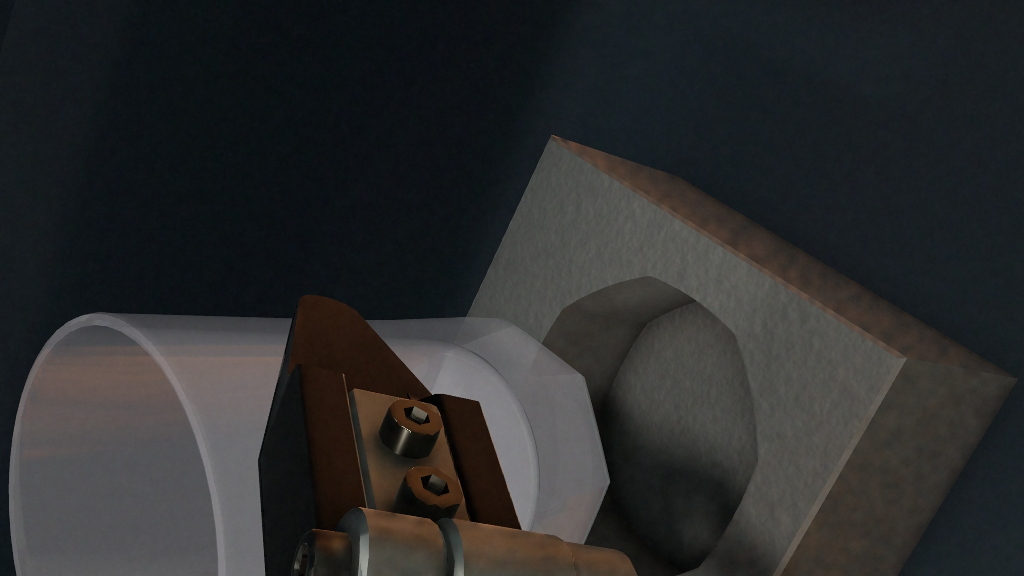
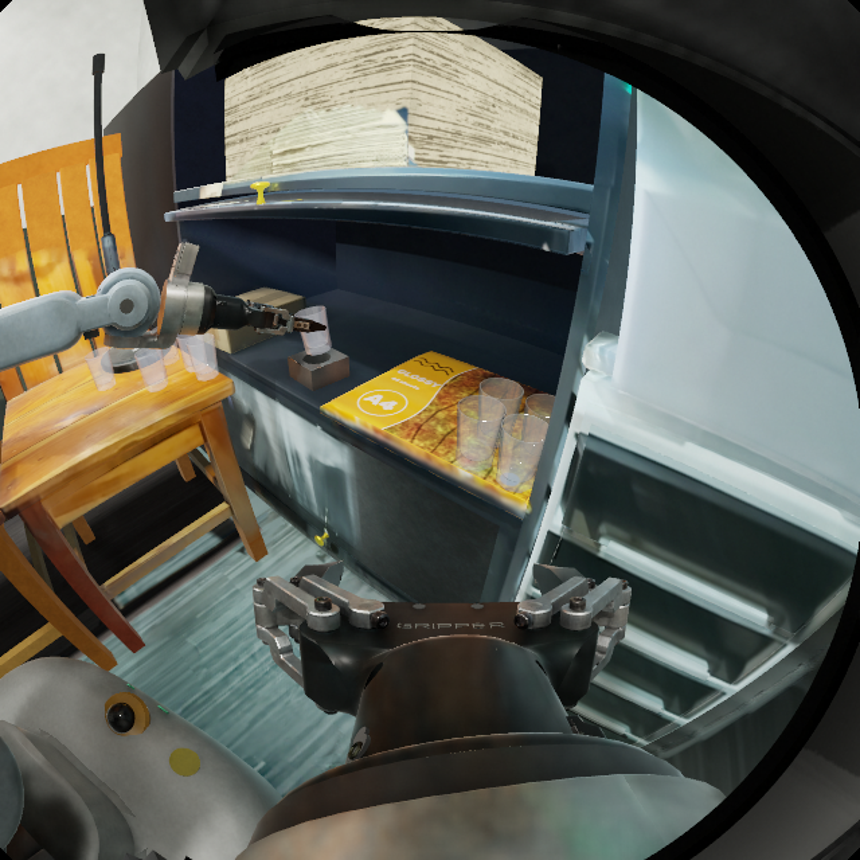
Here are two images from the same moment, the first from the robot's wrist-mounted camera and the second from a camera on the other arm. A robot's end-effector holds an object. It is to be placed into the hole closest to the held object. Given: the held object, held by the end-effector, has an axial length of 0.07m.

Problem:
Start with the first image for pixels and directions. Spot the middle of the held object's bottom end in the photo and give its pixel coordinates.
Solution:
[512, 453]
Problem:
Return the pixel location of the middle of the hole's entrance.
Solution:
[625, 429]
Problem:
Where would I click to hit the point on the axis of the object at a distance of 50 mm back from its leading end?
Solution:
[246, 504]
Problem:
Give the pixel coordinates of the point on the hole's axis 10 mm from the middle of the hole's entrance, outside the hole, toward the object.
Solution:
[582, 426]
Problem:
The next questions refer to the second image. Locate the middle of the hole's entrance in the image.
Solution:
[316, 357]
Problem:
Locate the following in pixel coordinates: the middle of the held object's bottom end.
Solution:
[319, 350]
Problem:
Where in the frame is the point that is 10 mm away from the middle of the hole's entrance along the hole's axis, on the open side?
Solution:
[316, 352]
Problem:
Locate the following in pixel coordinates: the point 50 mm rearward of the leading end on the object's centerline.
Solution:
[312, 322]
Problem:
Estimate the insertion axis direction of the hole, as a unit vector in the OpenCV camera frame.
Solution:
[-0.05, 0.82, 0.57]
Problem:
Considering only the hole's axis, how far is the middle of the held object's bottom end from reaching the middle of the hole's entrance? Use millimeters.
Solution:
3.1 mm
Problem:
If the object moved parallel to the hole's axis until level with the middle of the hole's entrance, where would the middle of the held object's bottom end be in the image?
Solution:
[319, 352]
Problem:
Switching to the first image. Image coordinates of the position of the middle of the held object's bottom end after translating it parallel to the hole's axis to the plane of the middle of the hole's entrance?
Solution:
[525, 453]
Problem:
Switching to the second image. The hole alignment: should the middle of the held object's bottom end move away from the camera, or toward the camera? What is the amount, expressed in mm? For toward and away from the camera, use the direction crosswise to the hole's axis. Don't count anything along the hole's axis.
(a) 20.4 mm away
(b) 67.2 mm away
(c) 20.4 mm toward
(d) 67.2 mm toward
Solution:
c
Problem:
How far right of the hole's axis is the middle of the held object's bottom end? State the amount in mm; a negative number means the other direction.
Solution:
5.1
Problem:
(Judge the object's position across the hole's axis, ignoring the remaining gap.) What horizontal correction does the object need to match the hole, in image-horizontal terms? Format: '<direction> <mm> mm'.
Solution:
left 5.1 mm
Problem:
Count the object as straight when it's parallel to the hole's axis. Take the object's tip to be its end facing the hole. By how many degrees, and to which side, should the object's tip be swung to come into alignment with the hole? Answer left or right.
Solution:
8.6 degrees, left
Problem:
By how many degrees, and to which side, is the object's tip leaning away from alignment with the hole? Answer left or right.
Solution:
8.6 degrees, right
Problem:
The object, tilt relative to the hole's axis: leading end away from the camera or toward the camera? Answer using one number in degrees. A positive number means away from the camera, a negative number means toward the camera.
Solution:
-3.4
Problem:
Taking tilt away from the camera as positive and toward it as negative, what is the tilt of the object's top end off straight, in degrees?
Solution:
+3.4°
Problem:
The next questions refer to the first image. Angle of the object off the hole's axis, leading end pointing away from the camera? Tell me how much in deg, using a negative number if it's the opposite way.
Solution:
0.9
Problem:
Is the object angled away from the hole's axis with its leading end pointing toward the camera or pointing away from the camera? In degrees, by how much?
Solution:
Away, 0.9°
